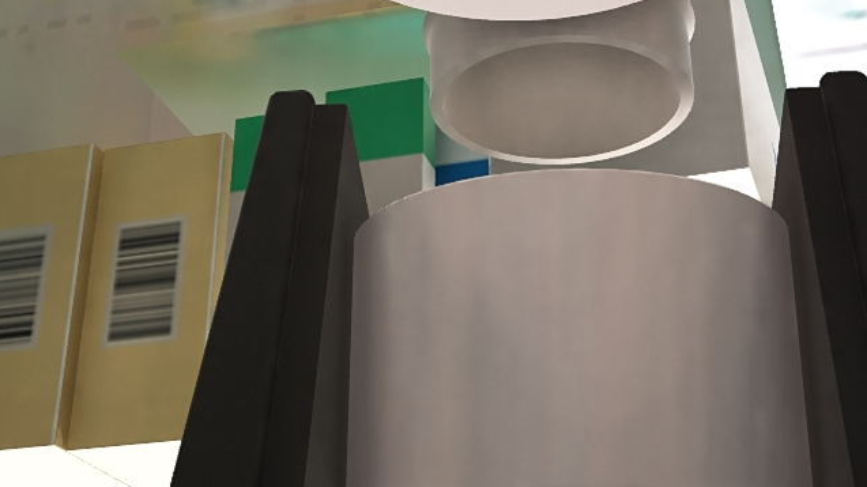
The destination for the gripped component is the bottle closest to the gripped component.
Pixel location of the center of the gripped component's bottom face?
x=569, y=245
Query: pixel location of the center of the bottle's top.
x=561, y=104
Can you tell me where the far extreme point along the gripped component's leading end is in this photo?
x=572, y=306
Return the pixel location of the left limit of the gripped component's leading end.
x=355, y=251
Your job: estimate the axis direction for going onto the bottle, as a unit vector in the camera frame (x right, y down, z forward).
[0.00, -0.87, 0.50]
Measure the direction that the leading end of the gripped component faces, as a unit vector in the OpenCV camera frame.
[0.00, -0.91, 0.41]
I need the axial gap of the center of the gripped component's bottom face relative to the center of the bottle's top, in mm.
15 mm
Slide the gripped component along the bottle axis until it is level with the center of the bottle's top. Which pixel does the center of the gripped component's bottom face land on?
x=562, y=103
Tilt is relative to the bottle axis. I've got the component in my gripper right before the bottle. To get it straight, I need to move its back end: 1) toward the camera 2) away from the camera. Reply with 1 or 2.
1
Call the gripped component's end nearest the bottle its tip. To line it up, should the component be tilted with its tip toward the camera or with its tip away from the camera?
Tilt it 5° with its tip away from the camera.
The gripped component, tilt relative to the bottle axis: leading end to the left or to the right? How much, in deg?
Right, 1°
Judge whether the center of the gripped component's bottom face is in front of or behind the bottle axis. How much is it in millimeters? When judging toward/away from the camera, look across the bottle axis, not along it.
0 mm
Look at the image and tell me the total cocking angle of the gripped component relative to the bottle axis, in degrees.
5°
